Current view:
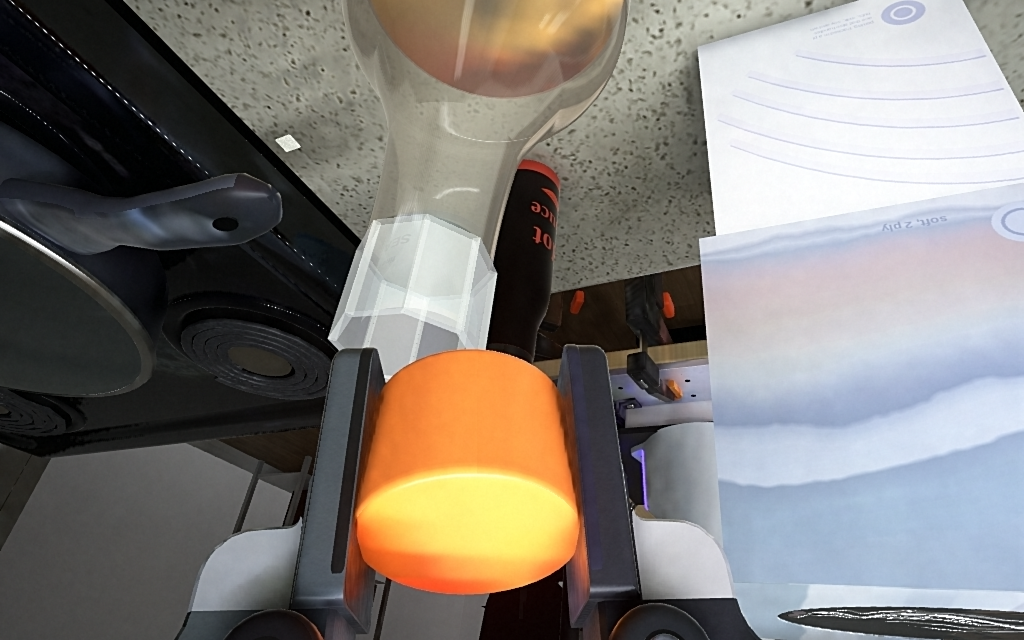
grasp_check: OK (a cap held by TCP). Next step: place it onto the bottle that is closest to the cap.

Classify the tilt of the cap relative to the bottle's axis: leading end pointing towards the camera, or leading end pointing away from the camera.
Away

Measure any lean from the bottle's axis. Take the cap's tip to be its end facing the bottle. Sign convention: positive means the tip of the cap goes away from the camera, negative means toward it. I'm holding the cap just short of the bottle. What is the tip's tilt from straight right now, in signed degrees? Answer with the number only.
17.6

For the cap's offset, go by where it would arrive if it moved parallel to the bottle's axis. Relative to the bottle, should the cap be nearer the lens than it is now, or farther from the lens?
Nearer

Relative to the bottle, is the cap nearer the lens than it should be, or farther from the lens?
Farther

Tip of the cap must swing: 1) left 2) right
2

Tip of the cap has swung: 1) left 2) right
1

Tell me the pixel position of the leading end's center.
(470,414)

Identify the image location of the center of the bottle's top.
(406,351)

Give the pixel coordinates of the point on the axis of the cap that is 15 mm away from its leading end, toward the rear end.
(469,494)

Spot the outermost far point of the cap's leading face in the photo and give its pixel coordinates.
(458,469)

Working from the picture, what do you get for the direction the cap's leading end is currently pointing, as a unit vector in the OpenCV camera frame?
[-0.04, -0.65, 0.76]

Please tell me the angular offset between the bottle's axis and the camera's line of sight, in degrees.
61.7

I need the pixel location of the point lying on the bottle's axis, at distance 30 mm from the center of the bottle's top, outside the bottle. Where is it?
(361,538)

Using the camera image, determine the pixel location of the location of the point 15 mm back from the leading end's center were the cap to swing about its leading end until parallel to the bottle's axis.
(456,506)

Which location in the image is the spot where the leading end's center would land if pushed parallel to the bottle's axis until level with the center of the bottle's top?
(477,372)
